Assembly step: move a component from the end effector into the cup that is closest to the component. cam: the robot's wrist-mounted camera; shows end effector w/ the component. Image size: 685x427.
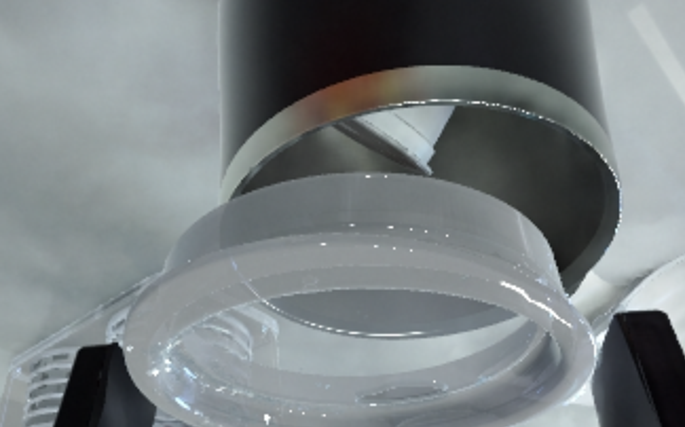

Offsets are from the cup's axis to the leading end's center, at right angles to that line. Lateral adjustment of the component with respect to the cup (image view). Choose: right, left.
Right
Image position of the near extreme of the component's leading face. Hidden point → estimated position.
(339, 170)
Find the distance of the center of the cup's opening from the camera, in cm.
13.2 cm
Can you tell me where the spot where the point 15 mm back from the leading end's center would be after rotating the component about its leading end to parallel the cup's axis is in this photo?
(358, 373)
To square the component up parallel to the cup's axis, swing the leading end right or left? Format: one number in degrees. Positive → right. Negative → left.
0
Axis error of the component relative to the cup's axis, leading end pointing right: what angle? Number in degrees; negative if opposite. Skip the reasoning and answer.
0
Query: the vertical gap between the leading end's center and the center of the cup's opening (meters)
0.014
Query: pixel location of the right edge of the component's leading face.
(556, 289)
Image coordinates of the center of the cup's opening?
(411, 250)
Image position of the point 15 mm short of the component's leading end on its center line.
(358, 374)
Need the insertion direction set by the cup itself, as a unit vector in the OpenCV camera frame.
[0.02, -0.87, 0.49]
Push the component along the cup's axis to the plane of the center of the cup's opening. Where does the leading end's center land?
(355, 241)
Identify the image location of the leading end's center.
(356, 301)
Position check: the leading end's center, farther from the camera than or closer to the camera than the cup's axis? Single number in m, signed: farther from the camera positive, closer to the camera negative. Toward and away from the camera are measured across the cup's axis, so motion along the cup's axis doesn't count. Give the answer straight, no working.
-0.005
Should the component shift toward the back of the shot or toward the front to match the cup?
Toward the back
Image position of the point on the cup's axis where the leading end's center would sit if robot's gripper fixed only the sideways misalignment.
(416, 310)
